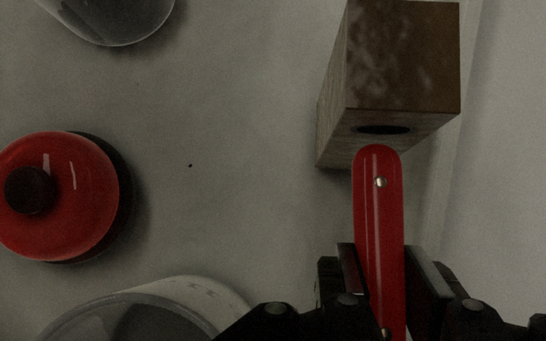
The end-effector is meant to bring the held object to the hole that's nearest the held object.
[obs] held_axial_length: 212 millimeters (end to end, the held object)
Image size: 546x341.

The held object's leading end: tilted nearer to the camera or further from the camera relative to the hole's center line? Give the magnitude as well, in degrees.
further, 9 deg
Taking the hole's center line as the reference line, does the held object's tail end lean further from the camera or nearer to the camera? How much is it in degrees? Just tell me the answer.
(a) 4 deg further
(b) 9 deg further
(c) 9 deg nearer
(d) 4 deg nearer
c
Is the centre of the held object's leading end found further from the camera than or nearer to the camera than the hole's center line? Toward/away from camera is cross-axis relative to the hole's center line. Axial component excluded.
further
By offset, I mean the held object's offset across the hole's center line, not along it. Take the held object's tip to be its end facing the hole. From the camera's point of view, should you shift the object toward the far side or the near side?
The near side
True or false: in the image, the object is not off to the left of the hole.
False
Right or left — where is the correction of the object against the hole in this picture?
Right
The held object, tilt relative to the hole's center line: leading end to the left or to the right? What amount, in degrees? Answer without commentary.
left, 2 deg
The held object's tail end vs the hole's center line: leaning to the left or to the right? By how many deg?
right, 2 deg
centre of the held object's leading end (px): [375, 144]
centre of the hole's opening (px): [383, 130]
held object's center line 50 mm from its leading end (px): [380, 286]
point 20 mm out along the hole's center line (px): [382, 185]
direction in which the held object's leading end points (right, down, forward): [0.04, -0.95, 0.31]
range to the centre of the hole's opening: 17.4 cm
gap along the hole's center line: 5 mm
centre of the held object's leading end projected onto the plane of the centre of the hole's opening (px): [376, 132]
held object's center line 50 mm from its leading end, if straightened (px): [374, 286]
